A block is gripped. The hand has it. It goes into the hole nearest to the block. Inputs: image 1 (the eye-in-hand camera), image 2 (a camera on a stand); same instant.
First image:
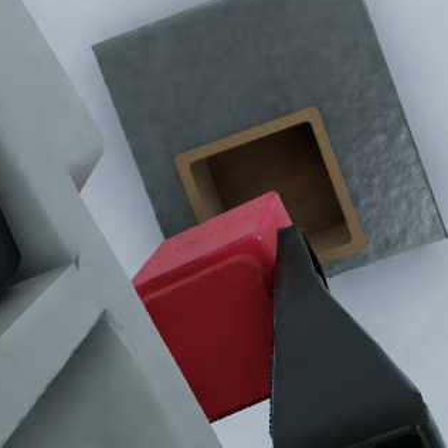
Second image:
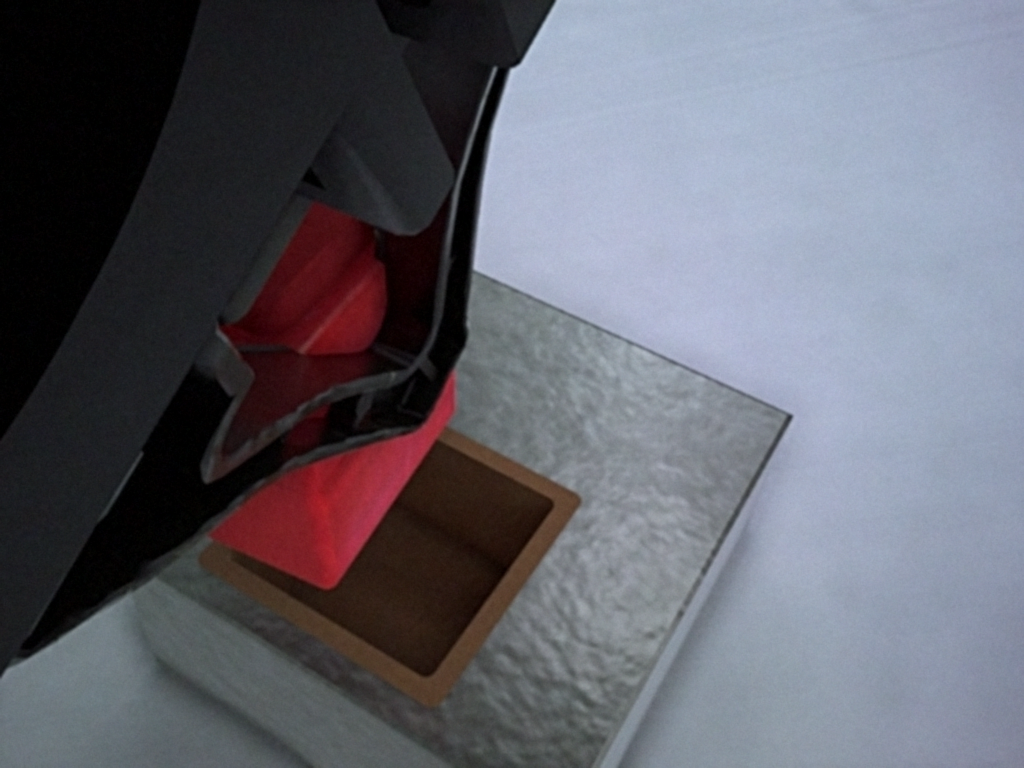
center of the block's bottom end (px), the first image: (245, 274)
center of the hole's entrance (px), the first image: (270, 202)
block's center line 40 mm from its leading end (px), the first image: (219, 342)
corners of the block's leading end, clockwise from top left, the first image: (159, 242), (275, 189), (332, 305), (216, 356)
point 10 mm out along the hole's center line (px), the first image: (267, 210)
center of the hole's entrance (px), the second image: (397, 528)
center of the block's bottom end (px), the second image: (291, 447)
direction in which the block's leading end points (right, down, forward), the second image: [-0.03, 0.68, 0.73]
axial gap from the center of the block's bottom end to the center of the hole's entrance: 23.6 mm
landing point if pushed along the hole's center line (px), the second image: (305, 551)
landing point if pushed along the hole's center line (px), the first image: (254, 249)
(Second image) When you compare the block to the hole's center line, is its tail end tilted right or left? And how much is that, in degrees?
left, 3°
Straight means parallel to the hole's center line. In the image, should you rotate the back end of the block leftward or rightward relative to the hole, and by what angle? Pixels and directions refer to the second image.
Rightward, 3°
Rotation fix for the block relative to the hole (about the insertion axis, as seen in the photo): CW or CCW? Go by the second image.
CW
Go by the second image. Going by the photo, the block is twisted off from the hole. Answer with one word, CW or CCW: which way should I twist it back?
CW
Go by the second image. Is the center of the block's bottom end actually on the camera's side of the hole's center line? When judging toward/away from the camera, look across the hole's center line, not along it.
yes
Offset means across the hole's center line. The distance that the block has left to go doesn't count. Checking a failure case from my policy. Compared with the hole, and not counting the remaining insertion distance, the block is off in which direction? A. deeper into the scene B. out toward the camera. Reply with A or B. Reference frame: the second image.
B
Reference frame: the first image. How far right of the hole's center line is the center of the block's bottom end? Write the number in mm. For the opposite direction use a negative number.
-4.3
